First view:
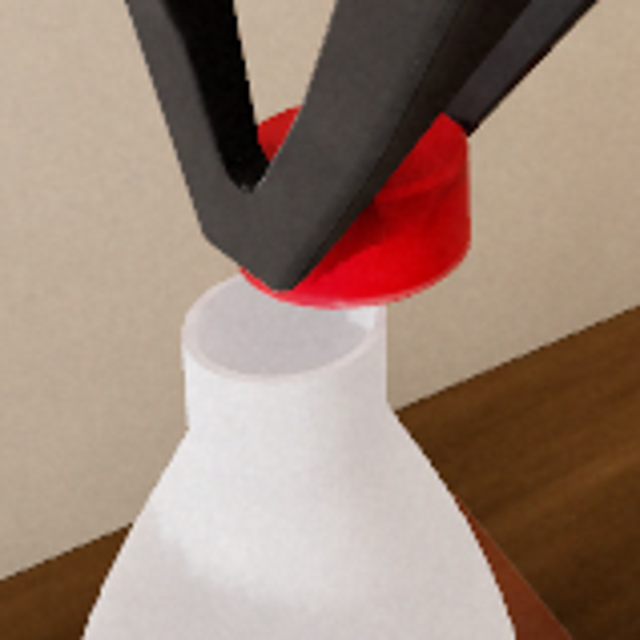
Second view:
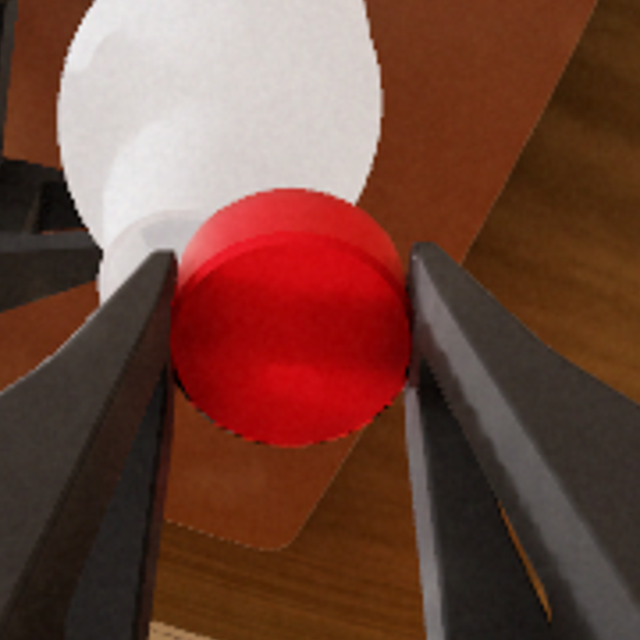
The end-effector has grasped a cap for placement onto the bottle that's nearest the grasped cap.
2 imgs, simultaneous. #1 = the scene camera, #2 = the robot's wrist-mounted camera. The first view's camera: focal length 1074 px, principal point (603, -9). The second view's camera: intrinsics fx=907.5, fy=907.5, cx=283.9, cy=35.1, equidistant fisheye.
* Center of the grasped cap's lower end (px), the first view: (356, 243)
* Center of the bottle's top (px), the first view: (286, 317)
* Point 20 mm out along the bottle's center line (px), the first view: (281, 176)
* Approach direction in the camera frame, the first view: [-0.06, 0.94, 0.33]
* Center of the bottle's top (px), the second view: (185, 290)
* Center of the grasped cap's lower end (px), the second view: (289, 293)
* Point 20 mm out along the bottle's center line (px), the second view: (170, 366)
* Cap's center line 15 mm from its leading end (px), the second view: (291, 348)
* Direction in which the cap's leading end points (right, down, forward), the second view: [-0.01, -0.18, 0.98]
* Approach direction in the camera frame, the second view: [-0.01, -0.20, 0.98]
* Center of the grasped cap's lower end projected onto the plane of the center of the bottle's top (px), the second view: (289, 284)
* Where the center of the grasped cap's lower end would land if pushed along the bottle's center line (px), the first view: (356, 260)

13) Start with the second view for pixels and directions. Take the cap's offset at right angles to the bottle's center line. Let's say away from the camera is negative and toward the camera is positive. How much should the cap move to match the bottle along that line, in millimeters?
-2.3 mm

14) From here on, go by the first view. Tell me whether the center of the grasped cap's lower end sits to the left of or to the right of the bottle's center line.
Right
